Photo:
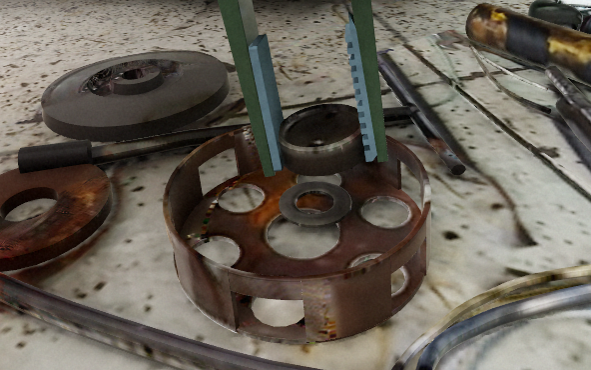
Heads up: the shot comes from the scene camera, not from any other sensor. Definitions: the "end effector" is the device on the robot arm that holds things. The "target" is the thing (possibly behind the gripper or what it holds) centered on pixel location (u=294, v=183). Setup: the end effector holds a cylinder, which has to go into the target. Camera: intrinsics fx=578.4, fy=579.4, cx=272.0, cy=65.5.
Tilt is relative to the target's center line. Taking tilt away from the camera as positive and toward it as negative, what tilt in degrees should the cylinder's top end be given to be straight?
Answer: -2°

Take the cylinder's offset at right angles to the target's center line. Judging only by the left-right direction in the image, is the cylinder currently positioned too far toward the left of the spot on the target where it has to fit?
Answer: No

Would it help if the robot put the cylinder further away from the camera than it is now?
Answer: No

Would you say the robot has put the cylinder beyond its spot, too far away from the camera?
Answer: Yes

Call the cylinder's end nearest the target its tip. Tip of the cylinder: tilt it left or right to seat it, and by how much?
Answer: Left by 8°

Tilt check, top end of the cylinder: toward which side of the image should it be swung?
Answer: Right
